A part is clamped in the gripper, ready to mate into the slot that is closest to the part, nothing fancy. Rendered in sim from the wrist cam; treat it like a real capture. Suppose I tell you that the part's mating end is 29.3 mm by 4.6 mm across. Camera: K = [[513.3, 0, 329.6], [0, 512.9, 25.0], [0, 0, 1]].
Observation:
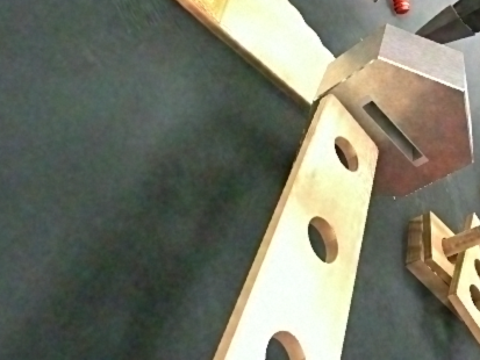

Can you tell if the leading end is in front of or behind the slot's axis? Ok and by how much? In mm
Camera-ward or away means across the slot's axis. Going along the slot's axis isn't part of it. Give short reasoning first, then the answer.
Leading end at (350, 122), slot at (392, 131)
Gap along the axis ≈ 2.3 mm
Pushed straight in, it lands at (351, 119)
Its miss has a component of 2.7 px toward the viewer
Scale that way ≈ 2.17 px/mm
Offset = 2.7 / 2.17 = 1.2 mm
Final answer: in front, 1.2 mm
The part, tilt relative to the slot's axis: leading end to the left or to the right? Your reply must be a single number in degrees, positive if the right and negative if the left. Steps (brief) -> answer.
Leading end at (350, 122)
50 mm back along its center line: (322, 220)
If it were straight, that would be at (320, 227)
The difference has a component of 0.5 px to the right
At about 3.55 px/mm, that's 0.5 / 3.55 = 0.1 mm
Its back end leans asin(0.1 / 50) = 0° that way
Final answer: 0
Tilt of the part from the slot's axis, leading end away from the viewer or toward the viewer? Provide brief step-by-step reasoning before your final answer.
Leading end at (350, 122)
50 mm back along its center line: (322, 220)
If it were straight, that would be at (320, 227)
The difference has a component of 6.9 px toward the viewer
At about 2.52 px/mm, that's 6.9 / 2.52 = 2.7 mm
Its back end leans asin(2.7 / 50) = 3° that way, so its leading end points away from the viewer
Final answer: away
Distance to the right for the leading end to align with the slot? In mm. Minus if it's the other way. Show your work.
Leading end at (350, 122), slot at (392, 131)
Gap along the axis ≈ 2.3 mm
Pushed straight in, it lands at (351, 119)
Its miss has a component of 42.8 px to the left
Scale that way ≈ 2.71 px/mm
Offset = 42.8 / 2.71 = 15.8 mm
Final answer: 15.8
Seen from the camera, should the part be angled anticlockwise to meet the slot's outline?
Yes
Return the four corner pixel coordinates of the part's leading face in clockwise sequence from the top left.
(322, 97), (331, 91), (378, 147), (369, 152)
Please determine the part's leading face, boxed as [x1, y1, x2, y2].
[322, 91, 378, 152]
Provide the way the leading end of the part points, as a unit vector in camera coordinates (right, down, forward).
[0.19, -0.38, 0.90]
